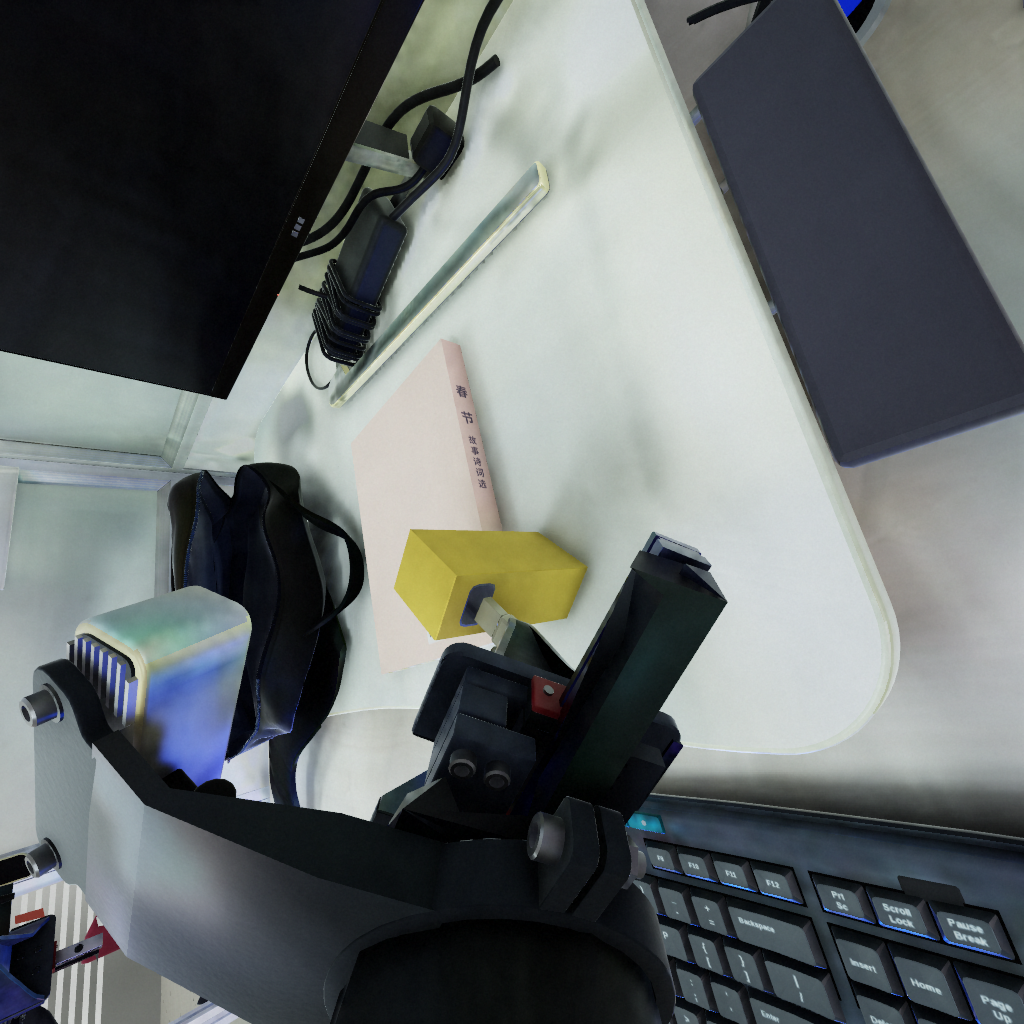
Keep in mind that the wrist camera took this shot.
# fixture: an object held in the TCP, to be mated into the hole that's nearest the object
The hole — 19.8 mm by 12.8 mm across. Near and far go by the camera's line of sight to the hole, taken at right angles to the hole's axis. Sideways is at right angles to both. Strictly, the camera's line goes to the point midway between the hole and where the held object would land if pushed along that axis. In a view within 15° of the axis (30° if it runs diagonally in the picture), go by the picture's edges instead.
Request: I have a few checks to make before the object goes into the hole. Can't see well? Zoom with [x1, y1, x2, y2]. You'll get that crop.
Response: [450, 570, 550, 670]
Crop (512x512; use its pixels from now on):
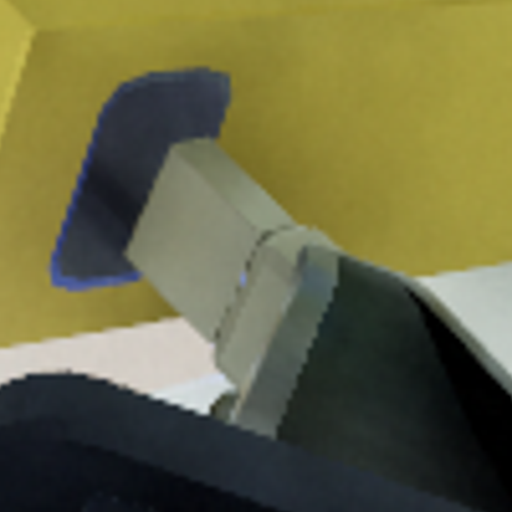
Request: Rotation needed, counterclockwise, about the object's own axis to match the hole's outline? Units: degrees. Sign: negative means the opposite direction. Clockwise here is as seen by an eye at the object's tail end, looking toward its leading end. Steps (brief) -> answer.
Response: Across its leading end, its midline runs from (140, 250) to (189, 137)
Matched to the hole, that would run from (140, 250) to (189, 137)
So it's rolled about 0°
So: 0
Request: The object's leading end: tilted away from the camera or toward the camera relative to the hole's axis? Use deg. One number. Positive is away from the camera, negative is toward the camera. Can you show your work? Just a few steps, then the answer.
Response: Leading end at (164, 194)
10 mm back along its center line: (239, 270)
If it were straight, that would be at (232, 263)
The difference has a component of 11.1 px away from the camera
At about 7.25 px/mm, that's 11.1 / 7.25 = 1.5 mm
Its tail end leans asin(1.5 / 10) = 9° that way, so its leading end points toward the camera
So: -9
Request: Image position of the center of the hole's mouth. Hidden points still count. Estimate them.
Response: (141, 179)
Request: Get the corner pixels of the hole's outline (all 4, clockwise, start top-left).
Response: (115, 84), (233, 75), (166, 268), (48, 285)
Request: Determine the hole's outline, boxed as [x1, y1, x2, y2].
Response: [48, 75, 233, 285]
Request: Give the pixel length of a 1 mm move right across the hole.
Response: 12.0
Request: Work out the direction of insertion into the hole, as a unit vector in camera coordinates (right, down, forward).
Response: [-0.60, -0.42, 0.68]
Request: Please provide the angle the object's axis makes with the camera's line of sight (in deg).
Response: 60
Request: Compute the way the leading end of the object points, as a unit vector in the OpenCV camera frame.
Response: [-0.65, -0.50, 0.57]
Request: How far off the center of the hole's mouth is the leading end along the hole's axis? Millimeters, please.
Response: 2.9 mm
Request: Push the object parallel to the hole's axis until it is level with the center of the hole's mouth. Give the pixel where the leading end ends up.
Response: (146, 175)
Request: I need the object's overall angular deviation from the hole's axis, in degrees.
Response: 9
